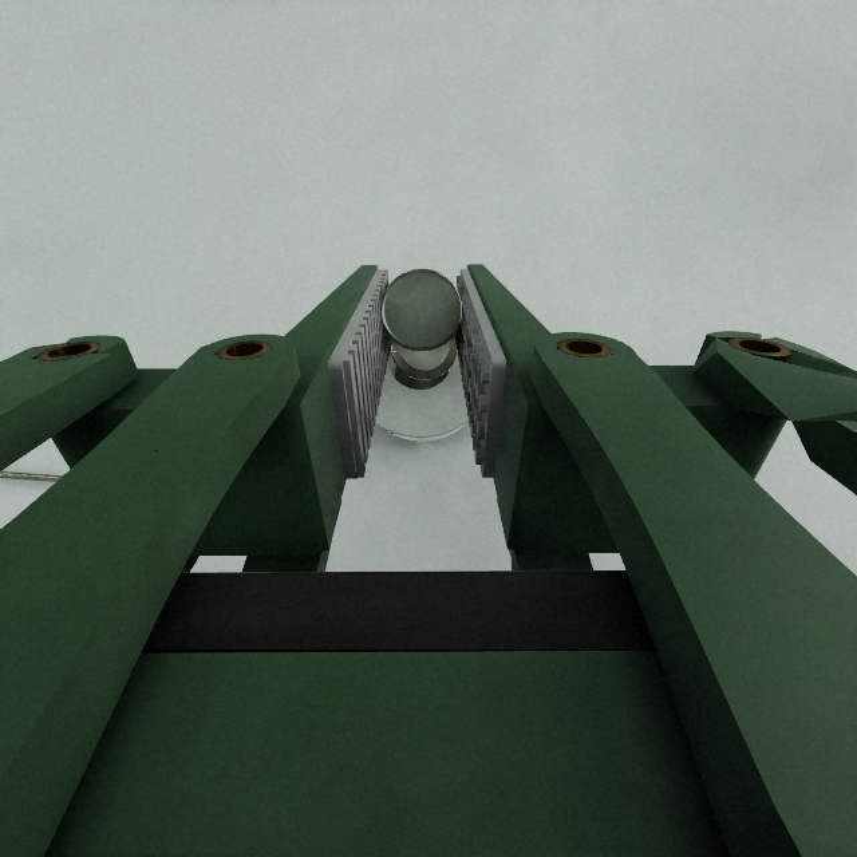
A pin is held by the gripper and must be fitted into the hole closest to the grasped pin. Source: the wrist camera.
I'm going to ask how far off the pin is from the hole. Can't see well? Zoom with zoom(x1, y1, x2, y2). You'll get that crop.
zoom(300, 160, 580, 440)
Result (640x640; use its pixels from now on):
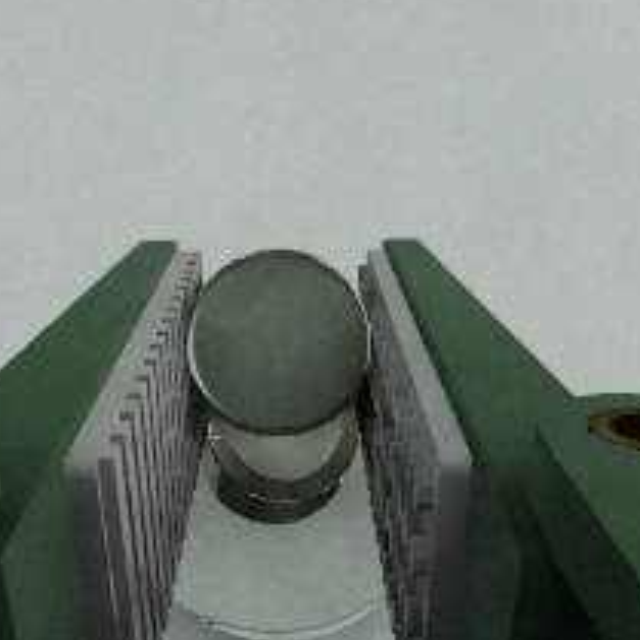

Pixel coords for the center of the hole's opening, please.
[274, 450]

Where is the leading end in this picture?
[284, 425]

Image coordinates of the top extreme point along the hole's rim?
[274, 377]

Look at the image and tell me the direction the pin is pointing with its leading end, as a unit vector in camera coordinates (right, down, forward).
[0.00, -0.07, 1.00]

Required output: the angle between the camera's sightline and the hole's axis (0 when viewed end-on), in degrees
14 degrees

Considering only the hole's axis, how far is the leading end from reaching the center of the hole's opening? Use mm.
Can't tell exactly from nearly end-on: roughly 6 to 25 mm. A side view would help.

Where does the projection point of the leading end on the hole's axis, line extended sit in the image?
[271, 425]

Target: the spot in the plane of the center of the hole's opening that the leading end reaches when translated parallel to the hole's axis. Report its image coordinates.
[286, 450]

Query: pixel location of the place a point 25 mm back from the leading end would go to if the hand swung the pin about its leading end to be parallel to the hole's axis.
[281, 380]

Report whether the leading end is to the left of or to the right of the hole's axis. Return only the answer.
Right

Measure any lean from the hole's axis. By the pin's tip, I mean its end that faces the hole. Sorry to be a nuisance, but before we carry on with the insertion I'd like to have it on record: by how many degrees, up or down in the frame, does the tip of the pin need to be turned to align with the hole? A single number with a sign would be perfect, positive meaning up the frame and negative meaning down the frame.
-8°
